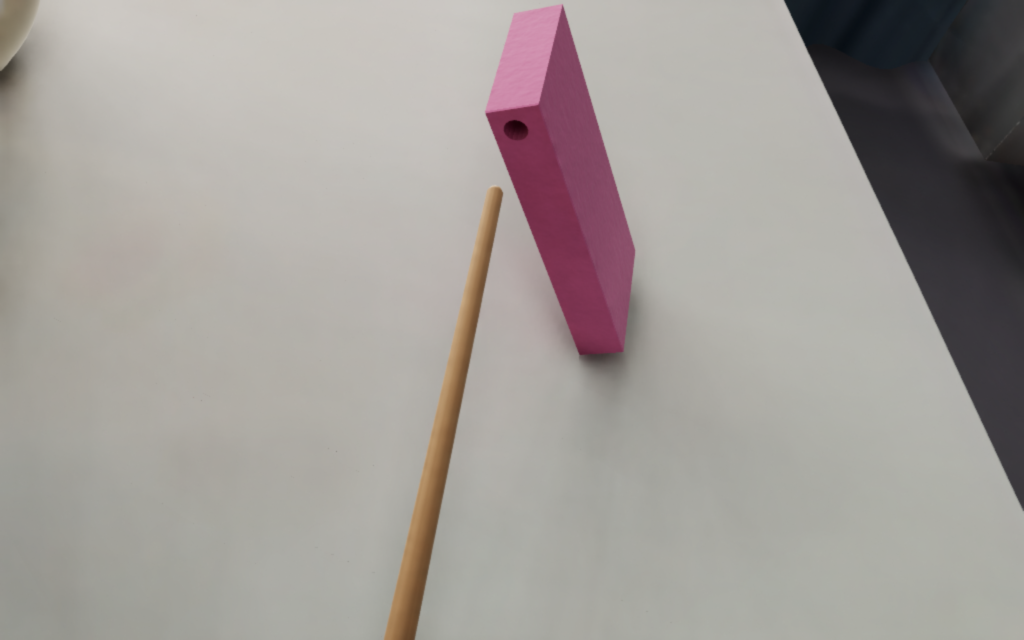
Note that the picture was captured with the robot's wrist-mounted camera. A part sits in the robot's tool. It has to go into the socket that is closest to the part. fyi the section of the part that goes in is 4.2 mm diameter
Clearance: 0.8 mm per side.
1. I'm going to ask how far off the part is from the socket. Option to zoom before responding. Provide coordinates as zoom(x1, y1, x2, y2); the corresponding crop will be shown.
zoom(430, 50, 690, 310)
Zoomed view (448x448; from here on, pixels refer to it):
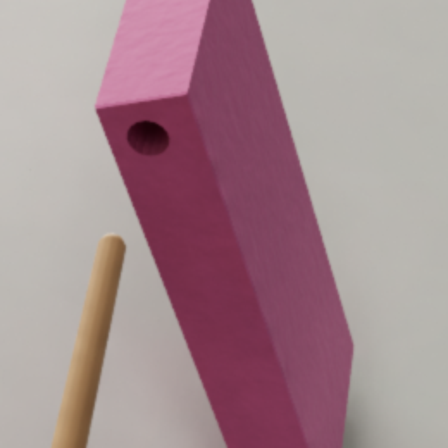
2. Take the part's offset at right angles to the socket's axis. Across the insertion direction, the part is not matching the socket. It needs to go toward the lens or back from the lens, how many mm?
Toward the lens, 4 mm.
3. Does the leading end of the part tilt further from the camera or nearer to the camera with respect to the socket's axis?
nearer
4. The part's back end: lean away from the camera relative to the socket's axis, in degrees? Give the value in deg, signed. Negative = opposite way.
11.9
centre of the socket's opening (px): [148, 138]
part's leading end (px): [113, 236]
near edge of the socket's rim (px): [152, 121]
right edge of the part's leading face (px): [127, 240]
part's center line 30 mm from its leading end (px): [72, 430]
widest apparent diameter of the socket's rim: 44 px
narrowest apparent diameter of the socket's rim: 34 px
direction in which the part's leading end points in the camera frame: [0.16, -0.87, 0.47]
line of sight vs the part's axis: 54.6°
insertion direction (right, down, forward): [0.16, -0.75, 0.64]
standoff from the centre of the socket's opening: 17 mm
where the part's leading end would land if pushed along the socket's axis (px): [134, 157]
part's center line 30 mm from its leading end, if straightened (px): [71, 400]
